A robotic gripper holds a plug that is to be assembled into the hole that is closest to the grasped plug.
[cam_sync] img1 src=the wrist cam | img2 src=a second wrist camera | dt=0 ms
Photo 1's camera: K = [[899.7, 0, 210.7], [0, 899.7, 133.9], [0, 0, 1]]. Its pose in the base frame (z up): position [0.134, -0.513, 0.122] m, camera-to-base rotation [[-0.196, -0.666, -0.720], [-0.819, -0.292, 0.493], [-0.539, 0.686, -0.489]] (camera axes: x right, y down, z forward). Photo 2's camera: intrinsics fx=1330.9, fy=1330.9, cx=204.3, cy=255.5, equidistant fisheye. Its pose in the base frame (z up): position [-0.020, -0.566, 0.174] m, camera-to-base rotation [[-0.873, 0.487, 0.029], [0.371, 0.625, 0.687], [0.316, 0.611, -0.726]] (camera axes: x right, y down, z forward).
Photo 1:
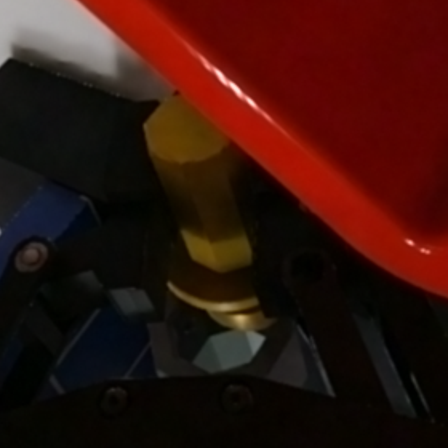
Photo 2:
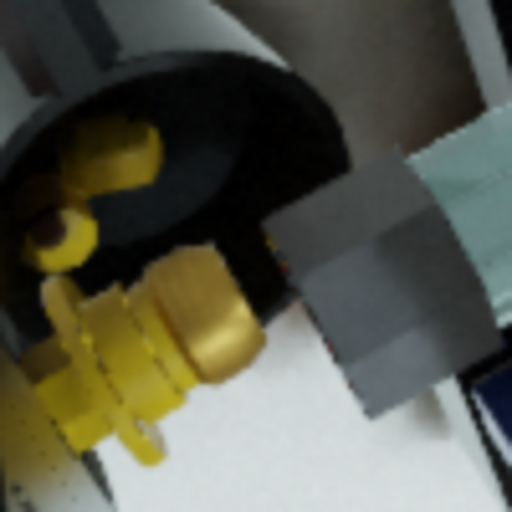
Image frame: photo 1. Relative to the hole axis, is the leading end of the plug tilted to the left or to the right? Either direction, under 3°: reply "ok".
ok
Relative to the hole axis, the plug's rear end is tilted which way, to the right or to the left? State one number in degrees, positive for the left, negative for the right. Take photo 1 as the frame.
1
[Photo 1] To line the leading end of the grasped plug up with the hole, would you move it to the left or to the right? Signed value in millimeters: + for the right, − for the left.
-7.8
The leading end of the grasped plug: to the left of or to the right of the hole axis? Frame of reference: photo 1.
Right
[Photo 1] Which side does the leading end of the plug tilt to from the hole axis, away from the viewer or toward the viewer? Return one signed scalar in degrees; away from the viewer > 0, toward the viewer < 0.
1
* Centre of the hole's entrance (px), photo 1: (219, 324)
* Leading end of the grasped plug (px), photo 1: (251, 298)
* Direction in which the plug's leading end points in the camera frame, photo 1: [0.21, 0.65, 0.73]
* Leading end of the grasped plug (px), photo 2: (241, 292)
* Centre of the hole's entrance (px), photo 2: (313, 321)
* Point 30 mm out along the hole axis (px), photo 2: (113, 431)
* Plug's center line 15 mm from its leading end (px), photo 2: (141, 350)
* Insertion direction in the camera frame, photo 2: [0.87, -0.49, -0.03]
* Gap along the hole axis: 6.4 mm
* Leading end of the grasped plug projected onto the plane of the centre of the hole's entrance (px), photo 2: (284, 268)
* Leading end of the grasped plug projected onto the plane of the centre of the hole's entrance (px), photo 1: (256, 315)
